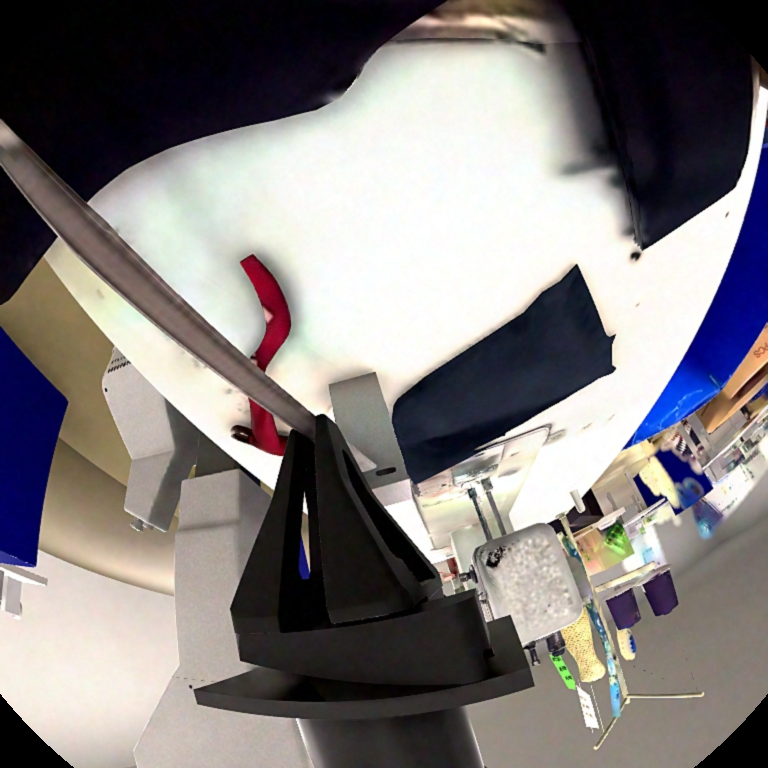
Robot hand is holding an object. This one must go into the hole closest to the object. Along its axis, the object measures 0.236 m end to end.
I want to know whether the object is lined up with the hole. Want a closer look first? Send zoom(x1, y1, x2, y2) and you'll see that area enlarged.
zoom(330, 410, 430, 510)
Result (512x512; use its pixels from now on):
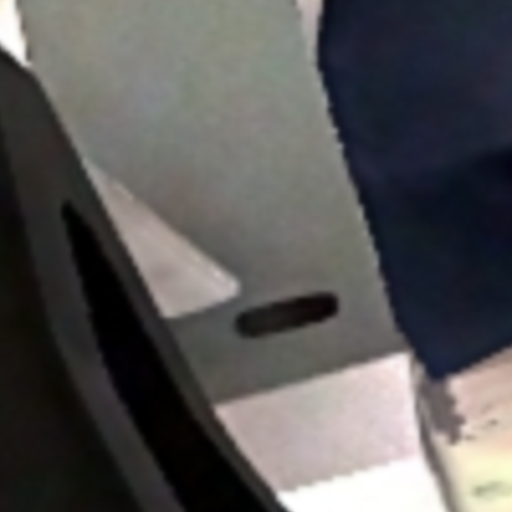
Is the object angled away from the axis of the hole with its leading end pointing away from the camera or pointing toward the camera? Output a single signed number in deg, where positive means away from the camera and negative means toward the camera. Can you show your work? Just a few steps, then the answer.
Leading end at (197, 301)
10 mm back along its center line: (169, 281)
If it were straight, that would be at (183, 263)
The difference has a component of 11.2 px toward the camera
At about 8.0 px/mm, that's 11.2 / 8.0 = 1.4 mm
Its back end leans asin(1.4 / 10) = 8° that way, so its leading end points away from the camera
Answer: 8
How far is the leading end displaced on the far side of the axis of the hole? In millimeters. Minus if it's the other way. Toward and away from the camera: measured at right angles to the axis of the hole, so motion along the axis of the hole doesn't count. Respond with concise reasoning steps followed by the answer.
Leading end at (197, 301), hole at (286, 315)
Gap along the axis ≈ 12.0 mm
Pushed straight in, it lands at (214, 342)
Its miss has a component of 3.5 px toward the camera
Scale that way ≈ 7.4 px/mm
Offset = 3.5 / 7.4 = 0.5 mm
Answer: -0.5
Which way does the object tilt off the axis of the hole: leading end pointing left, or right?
Right
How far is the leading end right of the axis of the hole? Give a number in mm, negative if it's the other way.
-9.3
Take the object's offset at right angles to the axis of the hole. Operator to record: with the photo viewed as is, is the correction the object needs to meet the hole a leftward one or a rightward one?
Rightward
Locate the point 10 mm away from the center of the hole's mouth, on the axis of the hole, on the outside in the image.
(276, 279)
